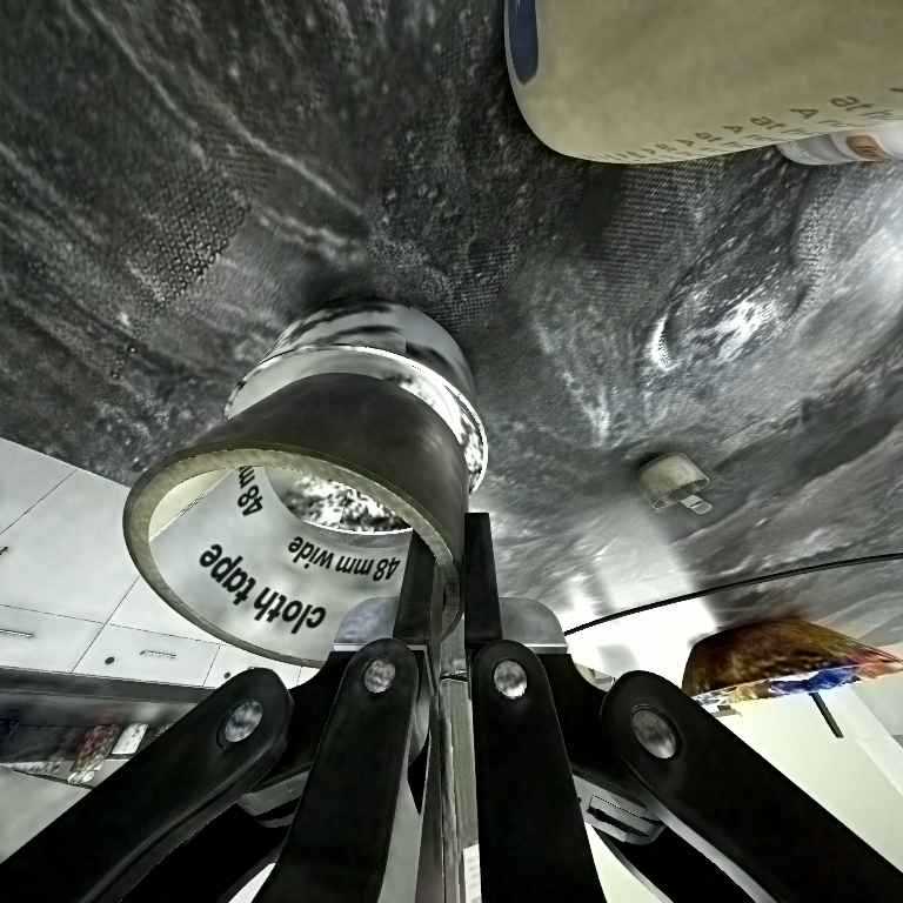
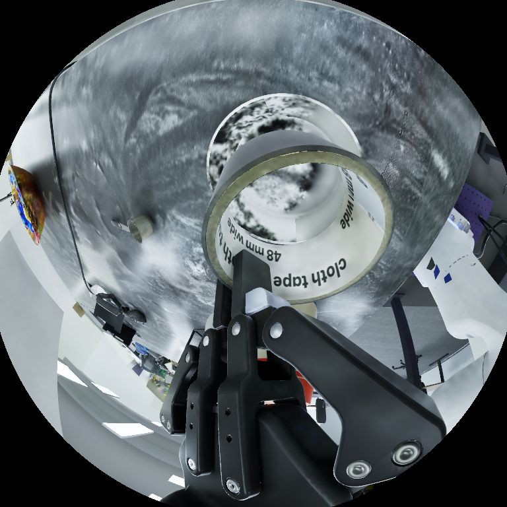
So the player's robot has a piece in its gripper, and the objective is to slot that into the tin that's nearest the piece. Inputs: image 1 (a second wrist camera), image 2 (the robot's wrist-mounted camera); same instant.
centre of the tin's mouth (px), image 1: (364, 465)
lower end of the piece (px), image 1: (360, 480)
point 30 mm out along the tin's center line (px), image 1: (354, 518)
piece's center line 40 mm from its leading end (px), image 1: (318, 559)
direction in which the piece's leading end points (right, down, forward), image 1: [0.05, -0.49, 0.87]
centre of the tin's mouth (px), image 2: (283, 175)
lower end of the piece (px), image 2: (288, 199)
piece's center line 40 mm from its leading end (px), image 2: (302, 238)
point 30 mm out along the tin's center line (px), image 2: (279, 187)
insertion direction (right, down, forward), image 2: [0.22, -0.60, 0.77]
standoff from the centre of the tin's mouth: 0.0195 m
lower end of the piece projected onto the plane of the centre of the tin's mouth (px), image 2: (289, 189)
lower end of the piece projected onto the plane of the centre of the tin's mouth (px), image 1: (367, 448)
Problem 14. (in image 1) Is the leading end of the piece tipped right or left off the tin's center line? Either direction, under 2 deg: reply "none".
right
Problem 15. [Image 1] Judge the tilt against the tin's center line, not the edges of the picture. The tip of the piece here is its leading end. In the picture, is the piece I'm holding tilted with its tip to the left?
No
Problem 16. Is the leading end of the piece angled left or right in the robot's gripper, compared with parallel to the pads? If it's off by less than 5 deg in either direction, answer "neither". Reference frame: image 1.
neither
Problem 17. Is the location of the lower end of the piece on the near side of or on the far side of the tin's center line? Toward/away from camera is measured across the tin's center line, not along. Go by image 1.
near side
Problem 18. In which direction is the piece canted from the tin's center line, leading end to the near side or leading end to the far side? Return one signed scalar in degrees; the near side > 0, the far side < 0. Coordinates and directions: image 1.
-10
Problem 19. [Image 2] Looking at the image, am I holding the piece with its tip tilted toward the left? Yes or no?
Yes
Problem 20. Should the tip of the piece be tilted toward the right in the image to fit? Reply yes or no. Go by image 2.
yes
